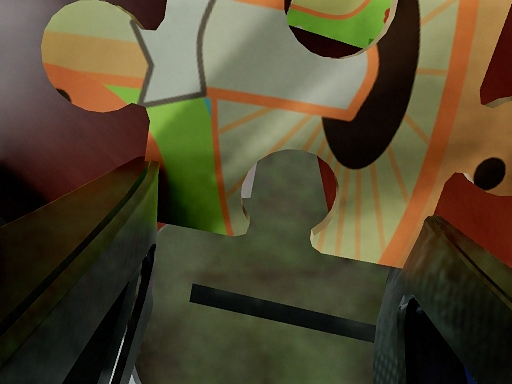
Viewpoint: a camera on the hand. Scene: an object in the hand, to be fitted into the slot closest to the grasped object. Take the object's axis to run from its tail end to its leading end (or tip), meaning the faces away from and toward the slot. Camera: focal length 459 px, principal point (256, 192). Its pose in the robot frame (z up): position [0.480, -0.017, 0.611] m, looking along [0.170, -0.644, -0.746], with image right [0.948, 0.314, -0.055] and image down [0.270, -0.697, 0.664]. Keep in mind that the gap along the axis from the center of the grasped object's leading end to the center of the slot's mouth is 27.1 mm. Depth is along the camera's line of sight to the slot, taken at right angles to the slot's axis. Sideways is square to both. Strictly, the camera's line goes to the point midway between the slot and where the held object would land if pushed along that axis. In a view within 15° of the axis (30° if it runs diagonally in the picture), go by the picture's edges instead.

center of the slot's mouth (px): (293, 315)
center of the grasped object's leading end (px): (277, 241)
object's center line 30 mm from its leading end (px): (332, 27)
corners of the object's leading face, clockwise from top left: (140, 211), (406, 262), (412, 270), (136, 218)
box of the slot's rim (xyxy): [189, 283, 390, 346]
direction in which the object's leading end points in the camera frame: [-0.21, 0.92, 0.32]
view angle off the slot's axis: 39.1 degrees
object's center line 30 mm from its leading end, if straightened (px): (377, 59)
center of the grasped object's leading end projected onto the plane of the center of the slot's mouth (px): (226, 333)

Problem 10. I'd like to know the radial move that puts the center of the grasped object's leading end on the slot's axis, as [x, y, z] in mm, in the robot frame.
[13.3, 0.0, -7.3]

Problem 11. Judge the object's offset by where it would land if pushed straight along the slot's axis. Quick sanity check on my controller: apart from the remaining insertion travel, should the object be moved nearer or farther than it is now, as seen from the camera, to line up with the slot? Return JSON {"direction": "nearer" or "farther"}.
{"direction": "farther"}

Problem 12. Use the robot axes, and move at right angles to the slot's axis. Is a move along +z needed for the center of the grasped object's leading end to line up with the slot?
no

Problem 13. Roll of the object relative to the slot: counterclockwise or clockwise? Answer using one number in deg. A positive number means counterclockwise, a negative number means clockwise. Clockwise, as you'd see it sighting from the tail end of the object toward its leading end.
-2.8

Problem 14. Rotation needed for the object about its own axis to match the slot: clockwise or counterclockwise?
counterclockwise

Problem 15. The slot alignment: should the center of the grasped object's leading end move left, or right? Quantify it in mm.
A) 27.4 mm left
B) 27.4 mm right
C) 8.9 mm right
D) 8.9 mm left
C

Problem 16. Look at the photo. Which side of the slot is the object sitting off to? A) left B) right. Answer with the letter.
A

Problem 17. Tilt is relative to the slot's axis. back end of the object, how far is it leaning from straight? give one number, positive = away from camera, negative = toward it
+18.2°

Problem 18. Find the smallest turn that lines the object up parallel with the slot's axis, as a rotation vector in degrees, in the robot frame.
[23, 0, -6]
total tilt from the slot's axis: 23.3 degrees
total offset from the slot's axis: 15.1 mm
